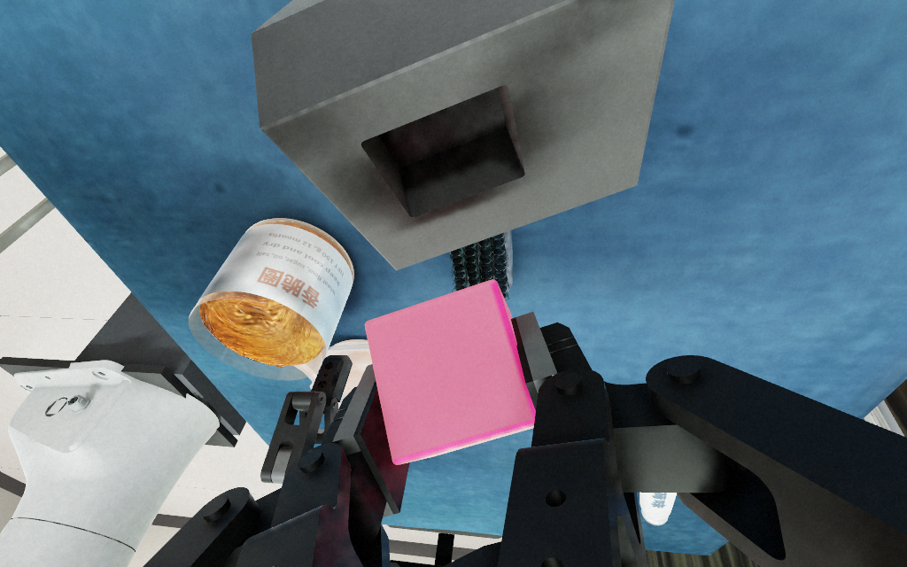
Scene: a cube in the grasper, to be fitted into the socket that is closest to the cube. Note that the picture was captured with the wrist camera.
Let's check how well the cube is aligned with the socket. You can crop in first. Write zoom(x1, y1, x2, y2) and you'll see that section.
zoom(150, 0, 680, 530)
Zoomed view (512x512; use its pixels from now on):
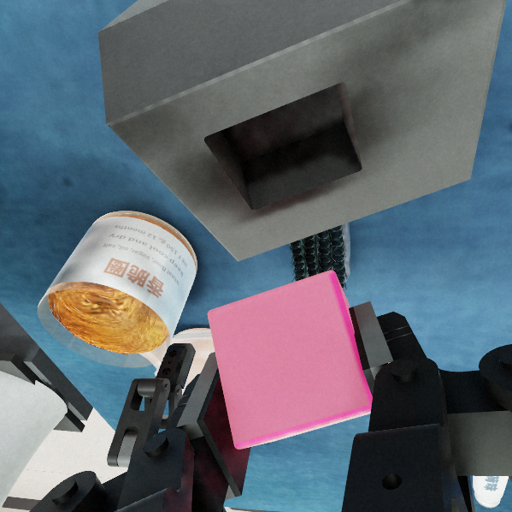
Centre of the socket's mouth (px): (291, 155)
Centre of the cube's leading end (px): (284, 304)
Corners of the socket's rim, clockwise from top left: (202, 138), (345, 80), (362, 170), (252, 210)
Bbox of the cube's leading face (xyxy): [205, 267, 347, 333]
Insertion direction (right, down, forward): [-0.24, -0.88, 0.41]
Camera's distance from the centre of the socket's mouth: 13.7 cm
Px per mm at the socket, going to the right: 3.3
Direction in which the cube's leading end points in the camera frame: [-0.26, -0.90, 0.34]
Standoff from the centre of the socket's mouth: 39.1 mm
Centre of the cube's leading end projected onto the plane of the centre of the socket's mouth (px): (257, 199)
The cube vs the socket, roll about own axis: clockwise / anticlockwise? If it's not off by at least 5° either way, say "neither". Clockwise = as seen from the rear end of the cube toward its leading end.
neither
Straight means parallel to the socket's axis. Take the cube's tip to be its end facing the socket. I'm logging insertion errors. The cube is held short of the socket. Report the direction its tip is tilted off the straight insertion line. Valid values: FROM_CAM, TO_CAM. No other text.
TO_CAM
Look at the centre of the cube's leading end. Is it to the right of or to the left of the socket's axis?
Left
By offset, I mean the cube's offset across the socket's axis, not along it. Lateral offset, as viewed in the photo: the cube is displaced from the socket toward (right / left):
Left
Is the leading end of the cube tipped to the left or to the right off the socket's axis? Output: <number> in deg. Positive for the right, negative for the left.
0
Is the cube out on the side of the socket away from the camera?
Yes
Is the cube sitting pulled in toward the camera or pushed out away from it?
Pushed out away from the camera, 16.5 mm.
